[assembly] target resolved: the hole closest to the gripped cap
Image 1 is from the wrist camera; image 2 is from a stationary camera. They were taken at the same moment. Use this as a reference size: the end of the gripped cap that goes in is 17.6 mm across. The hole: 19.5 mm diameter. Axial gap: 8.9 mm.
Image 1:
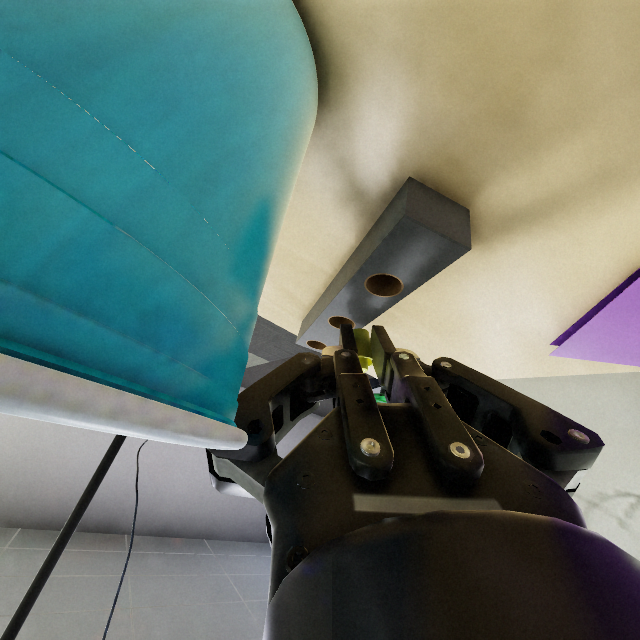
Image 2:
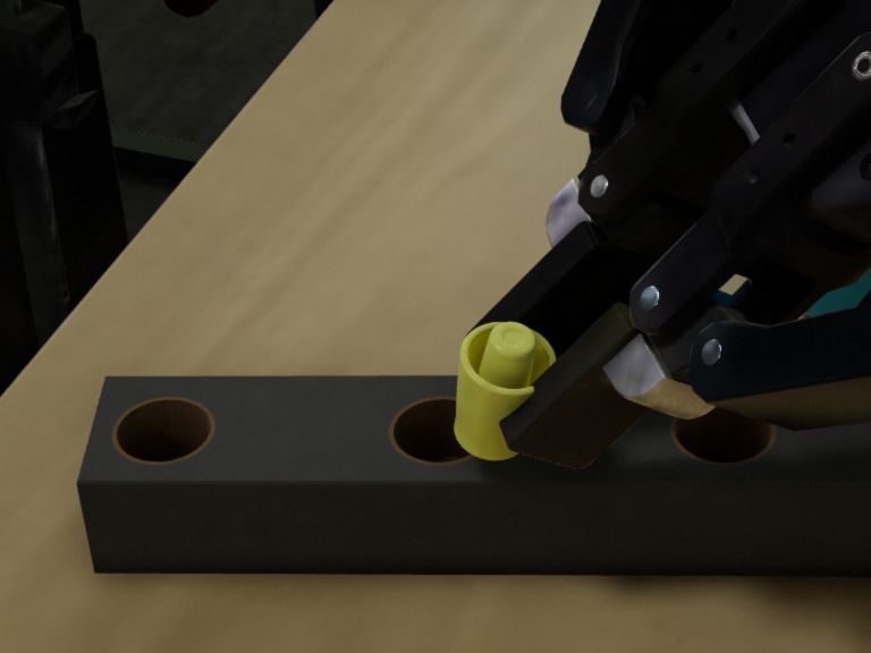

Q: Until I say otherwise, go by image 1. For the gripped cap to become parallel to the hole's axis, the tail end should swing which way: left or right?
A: Left
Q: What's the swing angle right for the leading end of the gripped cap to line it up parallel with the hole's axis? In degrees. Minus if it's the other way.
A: +12.1
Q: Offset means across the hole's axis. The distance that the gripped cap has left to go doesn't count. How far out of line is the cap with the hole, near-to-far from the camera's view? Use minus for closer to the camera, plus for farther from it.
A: -6.3 mm
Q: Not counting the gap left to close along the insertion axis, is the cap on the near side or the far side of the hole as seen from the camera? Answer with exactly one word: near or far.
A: near
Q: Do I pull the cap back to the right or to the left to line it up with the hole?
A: left
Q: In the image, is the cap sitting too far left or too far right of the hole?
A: Right
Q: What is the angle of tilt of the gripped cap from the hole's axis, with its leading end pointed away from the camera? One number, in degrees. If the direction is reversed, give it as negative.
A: +6.8
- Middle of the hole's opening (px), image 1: (341, 323)
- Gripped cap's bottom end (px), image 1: (358, 333)
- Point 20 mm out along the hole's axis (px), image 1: (335, 347)
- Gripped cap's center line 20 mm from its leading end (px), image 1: (360, 359)
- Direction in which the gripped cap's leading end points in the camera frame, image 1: [0.03, -0.82, 0.57]
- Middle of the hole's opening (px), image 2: (440, 430)
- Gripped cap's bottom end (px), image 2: (490, 431)
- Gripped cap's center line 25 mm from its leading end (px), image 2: (511, 348)
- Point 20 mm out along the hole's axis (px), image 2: (436, 354)
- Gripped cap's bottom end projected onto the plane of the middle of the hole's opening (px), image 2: (491, 464)
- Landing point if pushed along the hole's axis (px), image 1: (360, 323)
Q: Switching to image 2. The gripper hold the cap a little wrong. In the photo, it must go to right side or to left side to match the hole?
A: Left side
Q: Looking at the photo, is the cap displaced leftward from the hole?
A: No
